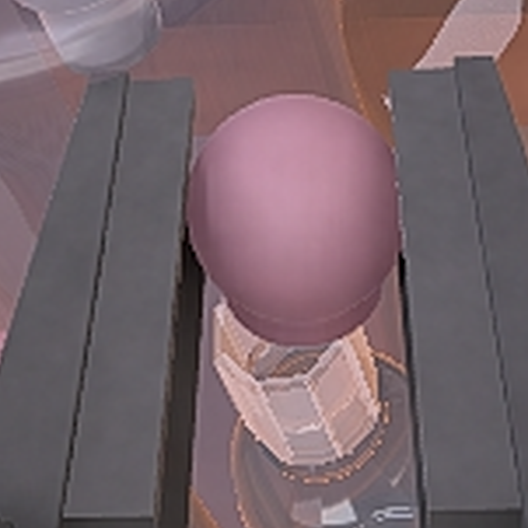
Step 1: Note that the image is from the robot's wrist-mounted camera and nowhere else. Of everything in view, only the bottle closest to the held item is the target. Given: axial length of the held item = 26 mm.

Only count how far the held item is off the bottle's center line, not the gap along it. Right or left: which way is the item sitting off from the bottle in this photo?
right
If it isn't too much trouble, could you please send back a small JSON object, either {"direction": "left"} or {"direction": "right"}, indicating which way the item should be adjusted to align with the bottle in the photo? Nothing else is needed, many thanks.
{"direction": "left"}
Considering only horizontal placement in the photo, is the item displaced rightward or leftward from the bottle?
It's displaced rightward.
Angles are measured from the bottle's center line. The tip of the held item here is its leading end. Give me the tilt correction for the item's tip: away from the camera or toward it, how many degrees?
Away from the camera, 3.3°
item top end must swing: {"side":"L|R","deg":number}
{"side":"L","deg":11.2}
